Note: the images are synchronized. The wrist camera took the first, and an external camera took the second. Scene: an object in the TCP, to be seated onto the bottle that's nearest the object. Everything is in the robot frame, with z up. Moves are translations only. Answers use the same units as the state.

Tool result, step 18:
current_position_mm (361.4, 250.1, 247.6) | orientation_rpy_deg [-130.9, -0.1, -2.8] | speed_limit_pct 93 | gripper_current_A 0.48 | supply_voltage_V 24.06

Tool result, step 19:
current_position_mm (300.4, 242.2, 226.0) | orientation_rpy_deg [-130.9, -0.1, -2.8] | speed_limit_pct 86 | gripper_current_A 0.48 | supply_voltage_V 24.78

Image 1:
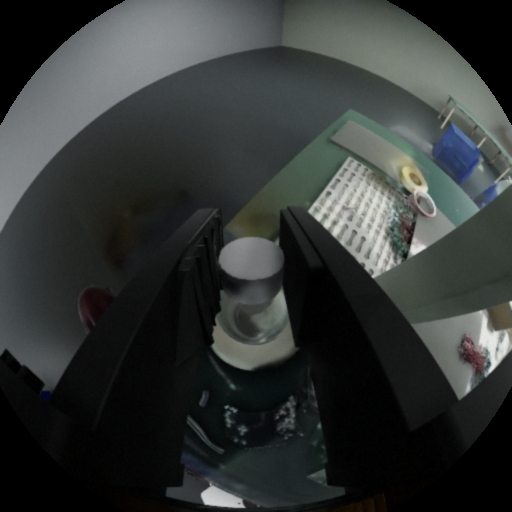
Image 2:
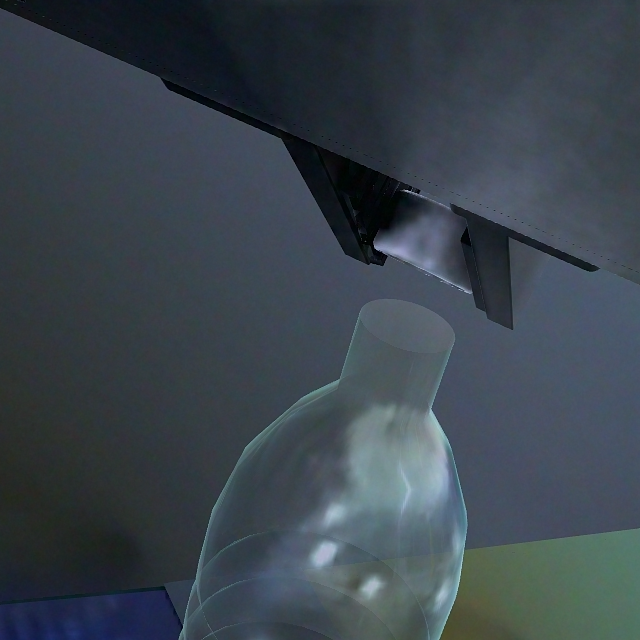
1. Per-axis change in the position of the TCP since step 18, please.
(-61.0, -7.9, -21.6)
